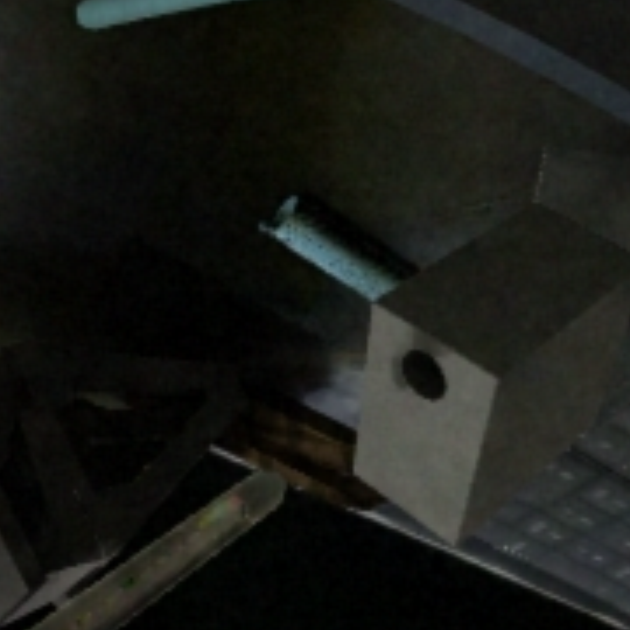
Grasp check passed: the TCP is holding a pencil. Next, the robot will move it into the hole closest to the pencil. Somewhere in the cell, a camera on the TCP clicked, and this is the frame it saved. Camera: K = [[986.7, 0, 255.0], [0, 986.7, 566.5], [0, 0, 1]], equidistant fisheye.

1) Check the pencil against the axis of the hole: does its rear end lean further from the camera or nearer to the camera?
Nearer
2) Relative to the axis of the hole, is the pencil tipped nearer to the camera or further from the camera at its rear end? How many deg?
23° nearer
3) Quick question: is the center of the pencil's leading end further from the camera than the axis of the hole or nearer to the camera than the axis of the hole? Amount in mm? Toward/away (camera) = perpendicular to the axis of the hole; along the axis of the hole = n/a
5 mm further
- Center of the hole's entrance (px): (424, 375)
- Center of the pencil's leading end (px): (273, 484)
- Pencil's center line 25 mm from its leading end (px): (187, 546)
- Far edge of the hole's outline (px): (409, 386)
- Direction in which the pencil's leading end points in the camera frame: [0.52, -0.43, 0.74]
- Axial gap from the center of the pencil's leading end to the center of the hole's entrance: 36 mm
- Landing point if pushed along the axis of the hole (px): (410, 384)
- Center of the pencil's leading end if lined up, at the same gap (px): (285, 476)
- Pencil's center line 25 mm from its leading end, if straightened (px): (159, 568)
